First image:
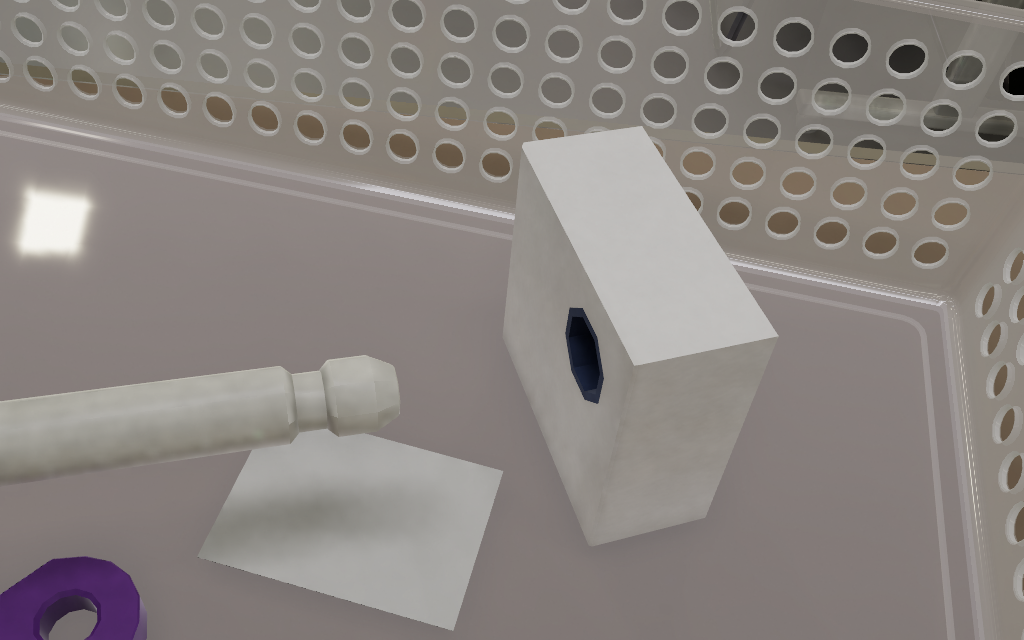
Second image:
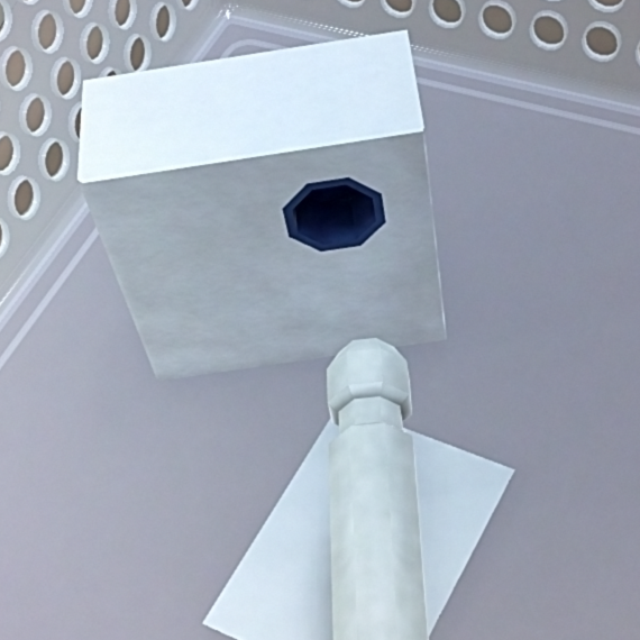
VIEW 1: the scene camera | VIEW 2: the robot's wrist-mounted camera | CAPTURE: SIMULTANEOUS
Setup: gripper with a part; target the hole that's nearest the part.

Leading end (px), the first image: (395, 389)
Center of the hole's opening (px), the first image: (583, 355)
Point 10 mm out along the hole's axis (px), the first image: (530, 365)
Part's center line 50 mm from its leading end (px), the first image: (66, 434)
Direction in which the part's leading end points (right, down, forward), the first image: [0.96, -0.12, 0.25]
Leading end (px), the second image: (367, 355)
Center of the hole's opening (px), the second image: (334, 215)
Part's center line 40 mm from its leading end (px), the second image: (378, 585)
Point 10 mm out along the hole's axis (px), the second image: (339, 258)
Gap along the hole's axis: 34.7 mm
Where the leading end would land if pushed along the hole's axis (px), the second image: (348, 193)
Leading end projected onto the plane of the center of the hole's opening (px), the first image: (593, 349)
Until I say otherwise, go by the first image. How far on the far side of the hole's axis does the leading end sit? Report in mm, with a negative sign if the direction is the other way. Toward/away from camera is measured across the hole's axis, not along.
-5.6
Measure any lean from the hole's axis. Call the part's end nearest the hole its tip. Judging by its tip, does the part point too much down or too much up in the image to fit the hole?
down
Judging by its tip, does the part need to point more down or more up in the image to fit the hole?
up
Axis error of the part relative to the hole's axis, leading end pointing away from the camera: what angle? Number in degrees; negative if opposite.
0
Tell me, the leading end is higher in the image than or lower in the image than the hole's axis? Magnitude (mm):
Higher, 0.5 mm
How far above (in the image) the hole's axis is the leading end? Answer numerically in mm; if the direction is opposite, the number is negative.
+0.5
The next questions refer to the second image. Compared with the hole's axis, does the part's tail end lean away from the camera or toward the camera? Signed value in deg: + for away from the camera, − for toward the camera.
-2
